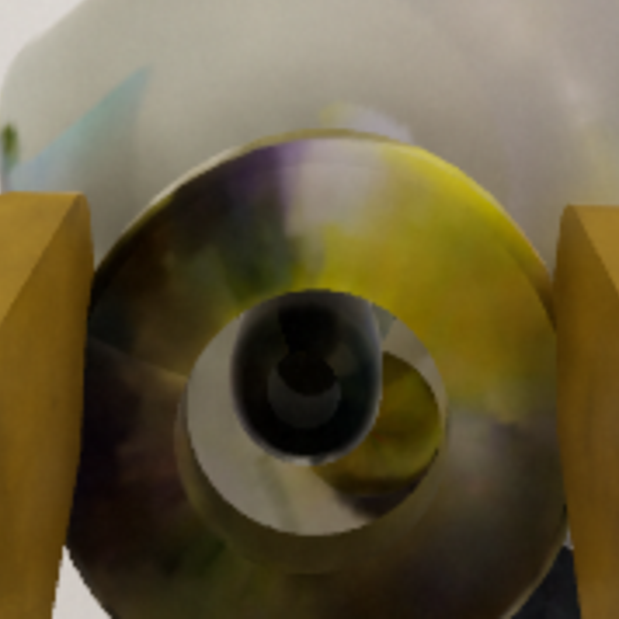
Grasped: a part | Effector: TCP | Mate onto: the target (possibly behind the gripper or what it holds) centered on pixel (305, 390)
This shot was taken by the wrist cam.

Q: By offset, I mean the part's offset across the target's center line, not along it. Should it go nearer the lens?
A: No
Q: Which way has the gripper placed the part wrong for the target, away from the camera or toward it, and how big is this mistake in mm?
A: Toward the camera, 1.6 mm.
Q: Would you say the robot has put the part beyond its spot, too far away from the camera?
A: No
